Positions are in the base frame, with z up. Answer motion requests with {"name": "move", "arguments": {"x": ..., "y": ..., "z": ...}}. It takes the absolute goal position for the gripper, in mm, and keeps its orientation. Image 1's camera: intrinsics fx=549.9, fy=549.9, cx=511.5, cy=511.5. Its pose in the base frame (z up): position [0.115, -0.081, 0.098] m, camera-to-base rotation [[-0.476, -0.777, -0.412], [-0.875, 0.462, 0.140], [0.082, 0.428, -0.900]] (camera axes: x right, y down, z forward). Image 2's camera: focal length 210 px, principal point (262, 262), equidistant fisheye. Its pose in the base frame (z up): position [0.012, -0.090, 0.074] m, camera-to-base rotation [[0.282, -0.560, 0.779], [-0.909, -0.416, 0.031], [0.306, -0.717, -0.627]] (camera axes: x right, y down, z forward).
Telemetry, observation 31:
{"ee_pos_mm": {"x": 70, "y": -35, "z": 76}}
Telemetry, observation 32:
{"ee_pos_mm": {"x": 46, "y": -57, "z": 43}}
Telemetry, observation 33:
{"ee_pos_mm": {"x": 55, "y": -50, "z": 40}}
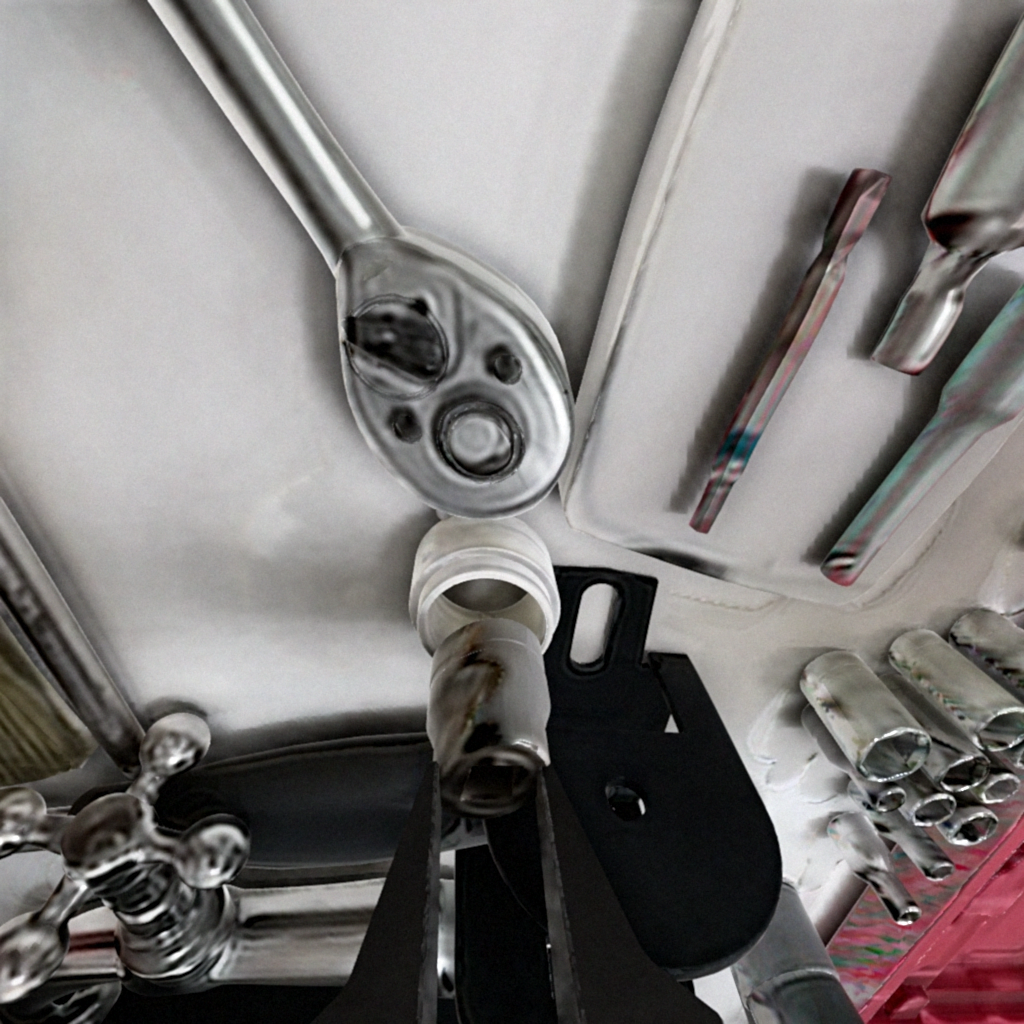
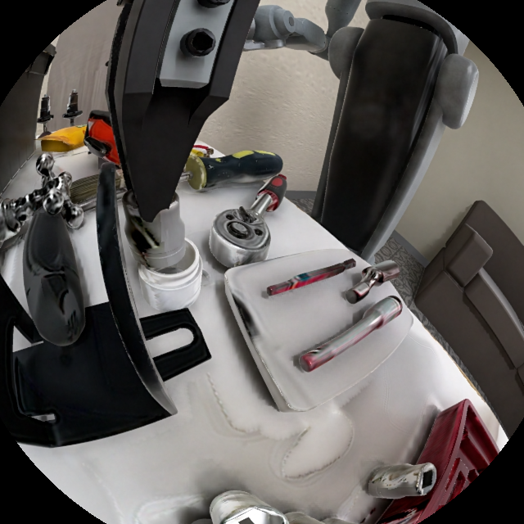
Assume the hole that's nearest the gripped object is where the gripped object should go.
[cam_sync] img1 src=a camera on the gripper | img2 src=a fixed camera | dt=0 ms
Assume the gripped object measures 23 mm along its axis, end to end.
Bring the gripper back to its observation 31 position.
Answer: {"name": "move", "arguments": {"x": 70, "y": -35, "z": 76}}

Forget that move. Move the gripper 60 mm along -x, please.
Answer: {"name": "move", "arguments": {"x": -5, "y": -50, "z": 40}}

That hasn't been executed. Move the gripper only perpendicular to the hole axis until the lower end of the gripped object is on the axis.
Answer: {"name": "move", "arguments": {"x": 59, "y": -52, "z": 40}}
